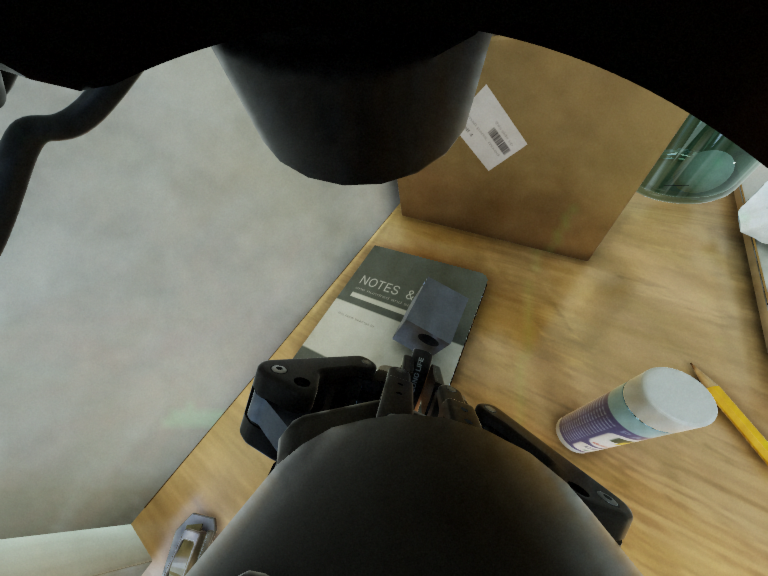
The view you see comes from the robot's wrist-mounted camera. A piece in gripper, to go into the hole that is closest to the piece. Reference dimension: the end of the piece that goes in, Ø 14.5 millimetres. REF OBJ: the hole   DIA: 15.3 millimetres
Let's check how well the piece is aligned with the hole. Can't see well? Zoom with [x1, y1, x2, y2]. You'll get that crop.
[380, 320, 480, 420]
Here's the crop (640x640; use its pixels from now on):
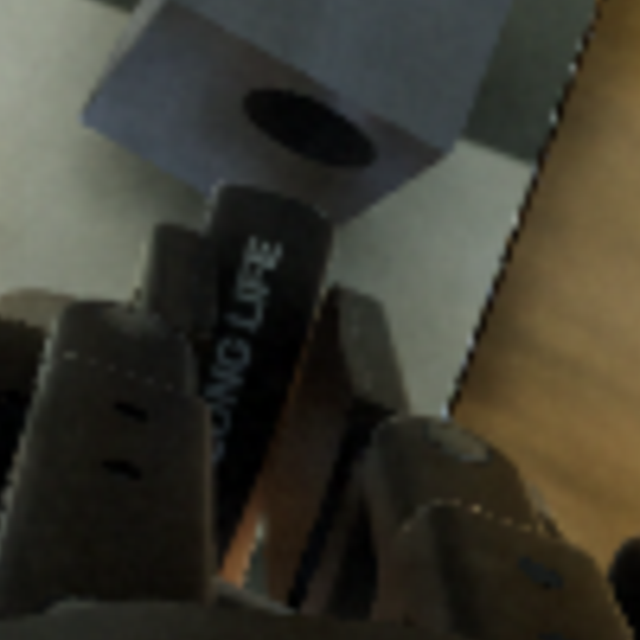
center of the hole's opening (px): (308, 129)
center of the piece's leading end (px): (277, 204)
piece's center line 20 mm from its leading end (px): (227, 387)
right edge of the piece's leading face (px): (341, 225)
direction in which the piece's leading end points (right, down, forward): [0.32, -0.88, 0.36]
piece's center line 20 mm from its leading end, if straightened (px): (203, 370)
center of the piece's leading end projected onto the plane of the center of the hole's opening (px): (301, 150)
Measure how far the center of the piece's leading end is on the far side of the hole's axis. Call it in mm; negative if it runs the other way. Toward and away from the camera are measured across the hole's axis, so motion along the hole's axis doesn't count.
+6.2
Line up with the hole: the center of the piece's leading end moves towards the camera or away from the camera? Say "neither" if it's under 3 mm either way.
towards
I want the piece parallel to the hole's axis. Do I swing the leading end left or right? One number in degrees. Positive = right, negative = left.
+8
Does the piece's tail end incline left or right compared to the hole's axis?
right
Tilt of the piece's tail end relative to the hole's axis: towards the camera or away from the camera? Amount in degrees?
away, 10°
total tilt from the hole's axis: 13°
